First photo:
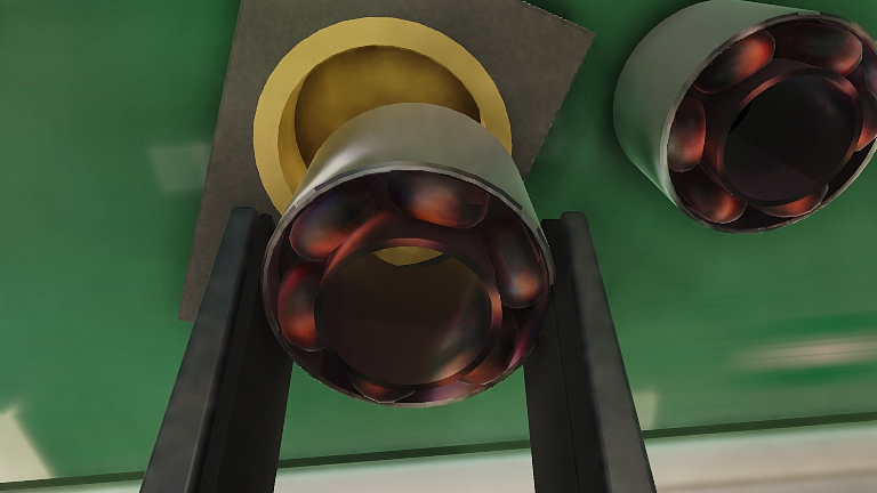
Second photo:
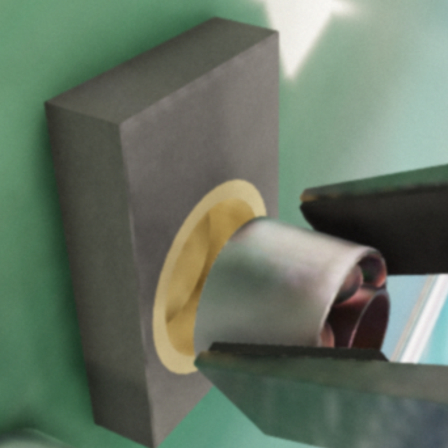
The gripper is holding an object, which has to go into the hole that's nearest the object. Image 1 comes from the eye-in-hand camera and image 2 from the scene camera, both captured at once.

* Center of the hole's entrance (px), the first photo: (383, 155)
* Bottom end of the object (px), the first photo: (414, 212)
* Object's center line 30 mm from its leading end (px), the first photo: (409, 294)
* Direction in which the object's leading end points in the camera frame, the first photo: [-0.02, -0.48, 0.88]
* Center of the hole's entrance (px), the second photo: (215, 277)
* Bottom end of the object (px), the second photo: (241, 297)
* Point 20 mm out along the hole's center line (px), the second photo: (277, 299)
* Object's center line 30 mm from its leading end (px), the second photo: (343, 332)
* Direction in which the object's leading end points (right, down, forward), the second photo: [-0.90, -0.26, 0.35]
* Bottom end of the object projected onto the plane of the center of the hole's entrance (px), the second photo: (196, 281)
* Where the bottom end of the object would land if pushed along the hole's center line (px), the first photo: (415, 186)
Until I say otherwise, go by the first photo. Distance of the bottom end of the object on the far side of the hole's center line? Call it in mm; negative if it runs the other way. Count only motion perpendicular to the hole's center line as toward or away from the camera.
6.3
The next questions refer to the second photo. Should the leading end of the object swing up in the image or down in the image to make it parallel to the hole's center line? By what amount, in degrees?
Up, 1 degree
